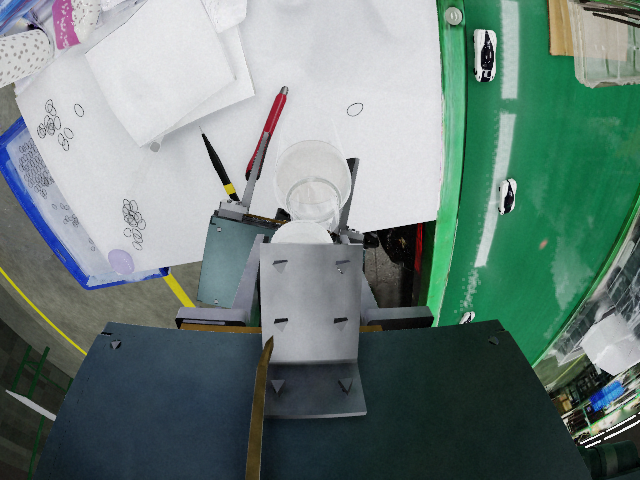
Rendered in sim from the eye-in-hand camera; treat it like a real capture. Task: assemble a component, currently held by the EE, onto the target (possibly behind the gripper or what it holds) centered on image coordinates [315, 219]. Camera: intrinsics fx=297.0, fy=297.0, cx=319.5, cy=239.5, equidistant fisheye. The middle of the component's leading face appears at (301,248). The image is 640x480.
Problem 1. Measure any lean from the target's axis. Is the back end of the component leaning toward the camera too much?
Yes
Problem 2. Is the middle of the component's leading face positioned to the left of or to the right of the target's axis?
left
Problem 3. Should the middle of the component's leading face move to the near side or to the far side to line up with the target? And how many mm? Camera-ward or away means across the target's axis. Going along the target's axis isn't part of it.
near side, 2 mm
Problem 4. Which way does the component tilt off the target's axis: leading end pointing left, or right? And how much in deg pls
left, 1°
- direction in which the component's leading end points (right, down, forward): [-0.07, -0.46, 0.89]
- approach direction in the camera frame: [-0.06, -0.65, 0.76]
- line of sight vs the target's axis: 37°
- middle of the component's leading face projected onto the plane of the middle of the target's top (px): (301,222)
